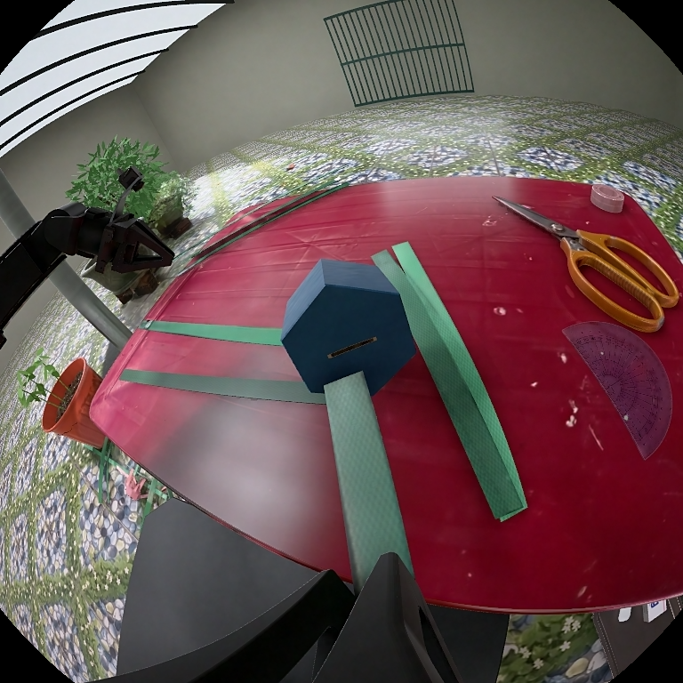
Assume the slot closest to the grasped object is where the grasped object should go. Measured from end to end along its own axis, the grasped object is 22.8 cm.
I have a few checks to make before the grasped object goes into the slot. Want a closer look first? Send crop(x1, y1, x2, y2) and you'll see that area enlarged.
crop(210, 290, 440, 520)
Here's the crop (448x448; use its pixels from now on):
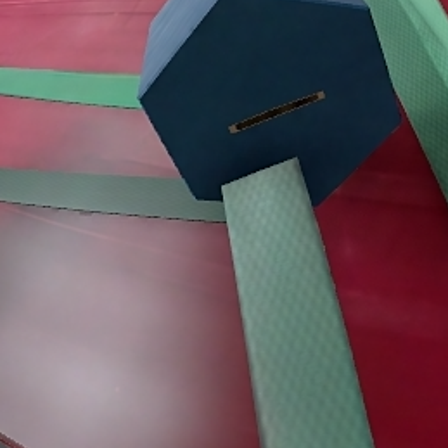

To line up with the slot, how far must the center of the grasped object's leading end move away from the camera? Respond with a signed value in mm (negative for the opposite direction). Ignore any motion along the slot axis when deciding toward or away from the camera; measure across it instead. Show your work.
Leading end at (259, 170), slot at (276, 111)
Gap along the axis ≈ 5.8 mm
Pushed straight in, it lands at (256, 154)
Its miss has a component of 37.1 px away from the camera
Scale that way ≈ 4.23 px/mm
Offset = 37.1 / 4.23 = 8.8 mm
=> -8.8

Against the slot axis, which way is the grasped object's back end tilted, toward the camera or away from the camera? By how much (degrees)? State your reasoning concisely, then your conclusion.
Leading end at (259, 170)
30 mm back along its center line: (281, 305)
If it were straight, that would be at (278, 282)
The difference has a component of 25.7 px away from the camera
At about 4.12 px/mm, that's 25.7 / 4.12 = 6.2 mm
Its back end leans asin(6.2 / 30) = 12° that way, so its leading end points toward the camera
=> Away, 12°
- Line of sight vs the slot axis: 31°
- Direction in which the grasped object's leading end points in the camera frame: [-0.12, -0.65, 0.75]
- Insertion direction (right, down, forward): [-0.10, -0.48, 0.87]
